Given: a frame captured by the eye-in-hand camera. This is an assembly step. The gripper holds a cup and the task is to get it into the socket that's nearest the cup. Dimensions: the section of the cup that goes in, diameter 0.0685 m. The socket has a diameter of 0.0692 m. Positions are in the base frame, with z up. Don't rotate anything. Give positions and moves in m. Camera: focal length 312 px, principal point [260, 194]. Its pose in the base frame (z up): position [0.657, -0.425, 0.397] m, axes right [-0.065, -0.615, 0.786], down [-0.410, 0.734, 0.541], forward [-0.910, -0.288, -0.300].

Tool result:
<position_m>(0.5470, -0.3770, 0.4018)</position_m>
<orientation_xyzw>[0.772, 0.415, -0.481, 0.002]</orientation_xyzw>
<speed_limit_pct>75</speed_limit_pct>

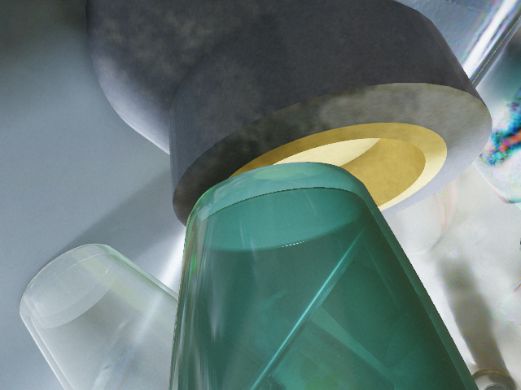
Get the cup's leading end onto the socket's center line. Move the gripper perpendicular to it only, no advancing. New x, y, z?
(0.5420, -0.3908, 0.4144)
